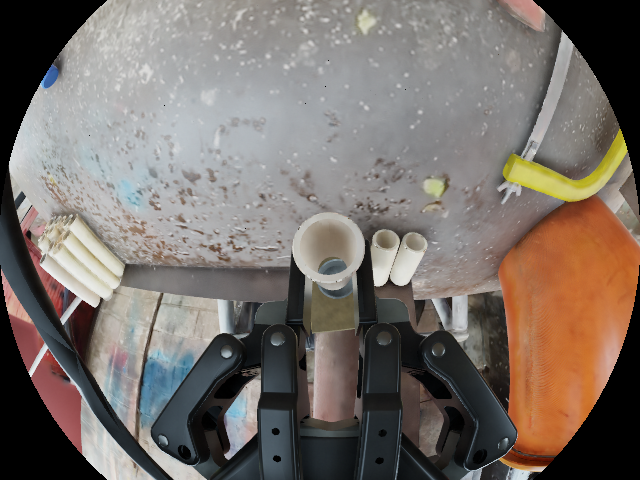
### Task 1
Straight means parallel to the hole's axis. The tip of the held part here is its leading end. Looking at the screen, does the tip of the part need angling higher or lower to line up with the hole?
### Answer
Lower
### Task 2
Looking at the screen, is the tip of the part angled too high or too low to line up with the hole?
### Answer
Too high
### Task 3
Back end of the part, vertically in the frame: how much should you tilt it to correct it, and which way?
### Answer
7°, up
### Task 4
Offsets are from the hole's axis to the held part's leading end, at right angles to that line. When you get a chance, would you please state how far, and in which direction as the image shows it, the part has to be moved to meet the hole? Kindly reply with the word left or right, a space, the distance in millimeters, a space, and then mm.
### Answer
right 2 mm
